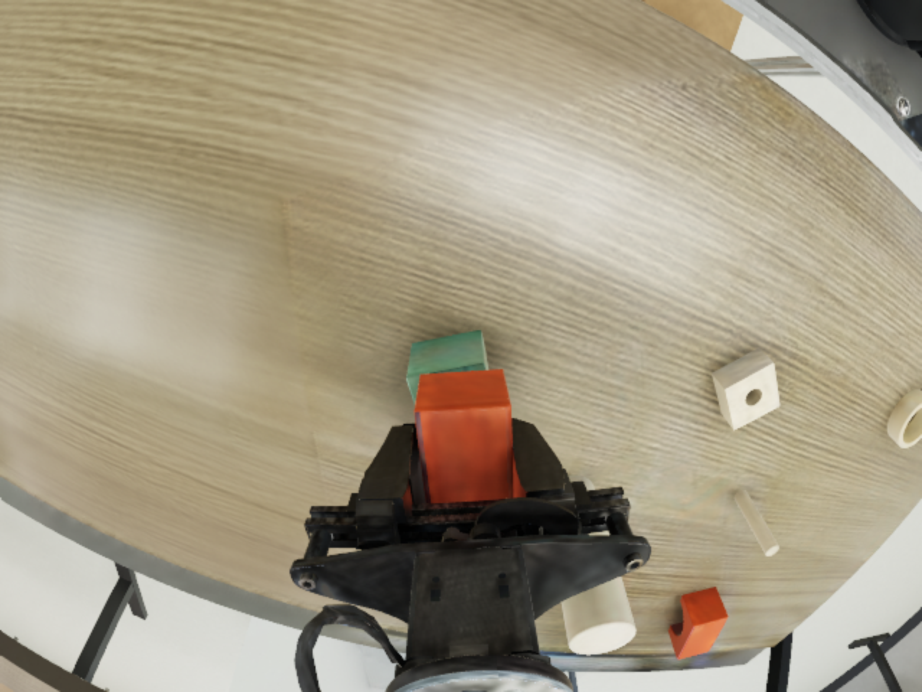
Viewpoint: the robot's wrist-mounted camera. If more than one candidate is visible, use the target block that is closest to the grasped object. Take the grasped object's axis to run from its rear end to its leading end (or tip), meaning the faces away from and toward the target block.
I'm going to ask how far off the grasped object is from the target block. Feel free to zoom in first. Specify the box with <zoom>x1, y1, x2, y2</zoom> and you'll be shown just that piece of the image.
<zoom>300, 310, 550, 560</zoom>
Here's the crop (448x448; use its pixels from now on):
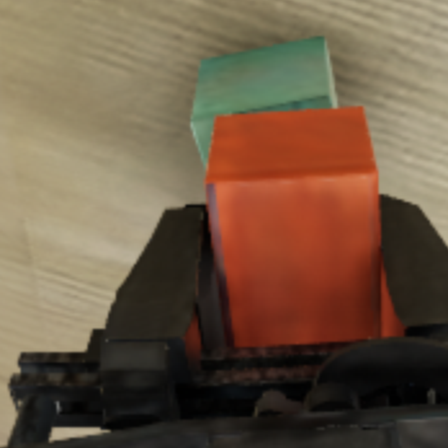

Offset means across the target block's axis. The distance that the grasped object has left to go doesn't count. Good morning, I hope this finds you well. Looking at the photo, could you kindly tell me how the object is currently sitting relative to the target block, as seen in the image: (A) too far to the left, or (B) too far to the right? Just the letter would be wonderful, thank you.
B

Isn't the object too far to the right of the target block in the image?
Yes

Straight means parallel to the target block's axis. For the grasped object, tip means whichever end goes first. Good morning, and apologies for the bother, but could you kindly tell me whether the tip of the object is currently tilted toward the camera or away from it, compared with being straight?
Away

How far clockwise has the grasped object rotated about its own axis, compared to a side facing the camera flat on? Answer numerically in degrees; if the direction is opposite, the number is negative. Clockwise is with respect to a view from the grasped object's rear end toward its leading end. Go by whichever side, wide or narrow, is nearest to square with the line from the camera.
-2

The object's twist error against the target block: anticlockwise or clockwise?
The twist error is clockwise.

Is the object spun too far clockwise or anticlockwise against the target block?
clockwise
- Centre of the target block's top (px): (290, 220)
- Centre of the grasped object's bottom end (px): (298, 236)
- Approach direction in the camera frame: [-0.01, -0.46, 0.89]
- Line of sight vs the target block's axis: 38°
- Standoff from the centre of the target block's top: 6.2 mm
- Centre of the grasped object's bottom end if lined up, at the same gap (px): (290, 237)
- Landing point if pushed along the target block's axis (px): (298, 219)
